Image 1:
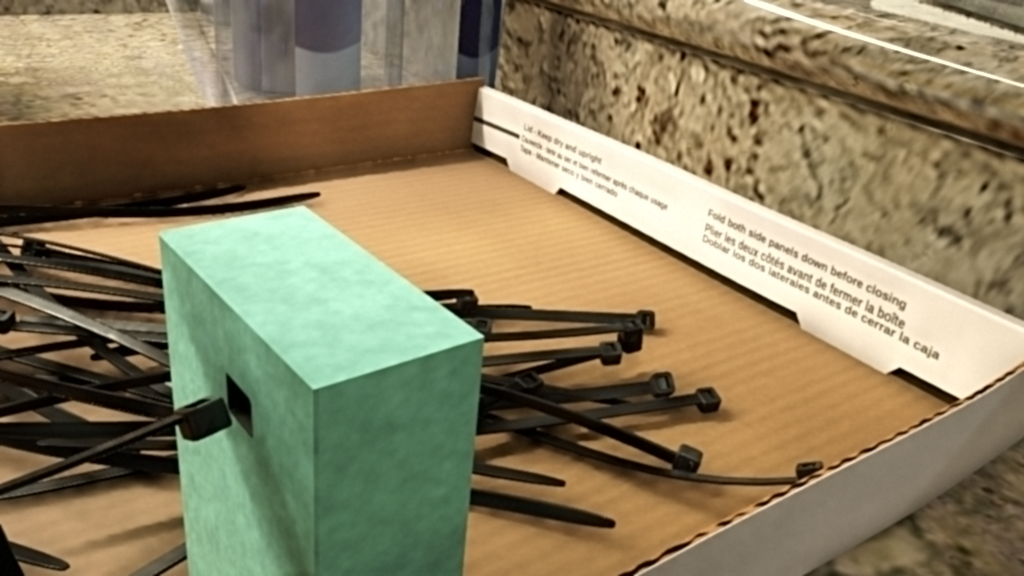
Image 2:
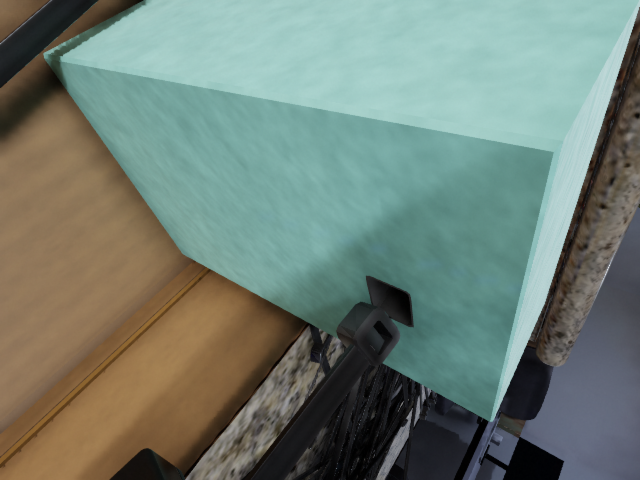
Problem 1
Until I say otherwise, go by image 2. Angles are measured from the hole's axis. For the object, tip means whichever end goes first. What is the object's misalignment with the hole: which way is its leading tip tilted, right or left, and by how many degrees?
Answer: Right, 3 degrees

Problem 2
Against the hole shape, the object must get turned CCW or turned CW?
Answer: CW

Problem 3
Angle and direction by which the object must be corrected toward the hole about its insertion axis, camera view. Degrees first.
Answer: 27° clockwise

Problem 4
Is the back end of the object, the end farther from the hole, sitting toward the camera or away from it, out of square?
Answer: Away from it
